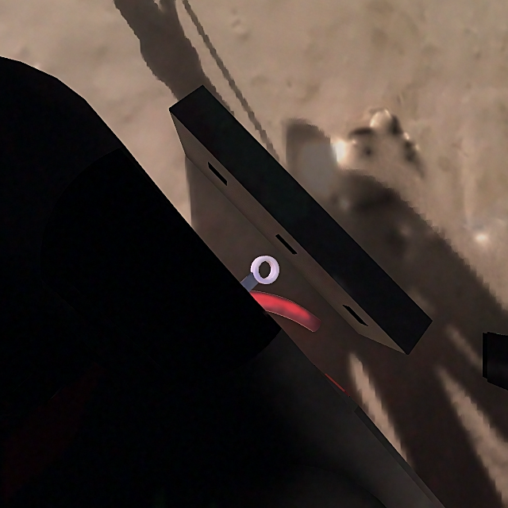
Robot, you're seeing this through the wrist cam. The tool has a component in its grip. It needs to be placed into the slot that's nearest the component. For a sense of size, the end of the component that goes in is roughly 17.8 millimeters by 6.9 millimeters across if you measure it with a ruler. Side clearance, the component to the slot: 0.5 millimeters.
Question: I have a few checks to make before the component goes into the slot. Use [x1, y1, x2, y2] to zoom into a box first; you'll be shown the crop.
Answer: [220, 200, 330, 310]
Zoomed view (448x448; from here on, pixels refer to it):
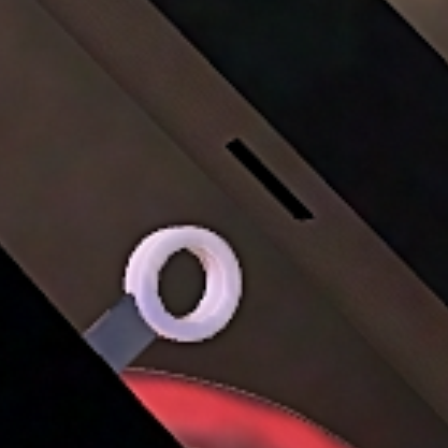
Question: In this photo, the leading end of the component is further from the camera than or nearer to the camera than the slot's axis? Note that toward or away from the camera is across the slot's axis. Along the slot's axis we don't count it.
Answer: nearer
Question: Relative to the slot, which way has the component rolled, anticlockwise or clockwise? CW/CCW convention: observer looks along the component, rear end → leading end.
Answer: clockwise
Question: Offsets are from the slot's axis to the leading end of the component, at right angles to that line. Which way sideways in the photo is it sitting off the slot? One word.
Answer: right
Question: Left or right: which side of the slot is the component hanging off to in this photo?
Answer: right
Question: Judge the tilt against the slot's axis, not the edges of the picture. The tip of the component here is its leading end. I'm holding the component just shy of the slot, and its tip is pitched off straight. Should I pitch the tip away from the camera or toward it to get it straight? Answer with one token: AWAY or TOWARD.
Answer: TOWARD
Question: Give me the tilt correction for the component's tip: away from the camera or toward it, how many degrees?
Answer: Toward the camera, 4°
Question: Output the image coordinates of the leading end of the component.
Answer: (221, 245)
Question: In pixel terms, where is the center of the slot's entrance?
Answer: (268, 180)
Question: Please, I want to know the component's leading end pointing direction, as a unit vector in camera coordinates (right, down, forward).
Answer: [0.71, -0.66, 0.25]
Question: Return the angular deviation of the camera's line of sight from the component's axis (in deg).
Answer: 72
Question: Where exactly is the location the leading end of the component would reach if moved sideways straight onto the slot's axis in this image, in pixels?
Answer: (210, 239)
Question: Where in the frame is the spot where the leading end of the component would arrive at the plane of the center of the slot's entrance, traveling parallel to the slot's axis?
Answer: (281, 185)
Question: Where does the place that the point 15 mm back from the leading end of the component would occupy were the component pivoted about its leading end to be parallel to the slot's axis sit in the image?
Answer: (156, 310)
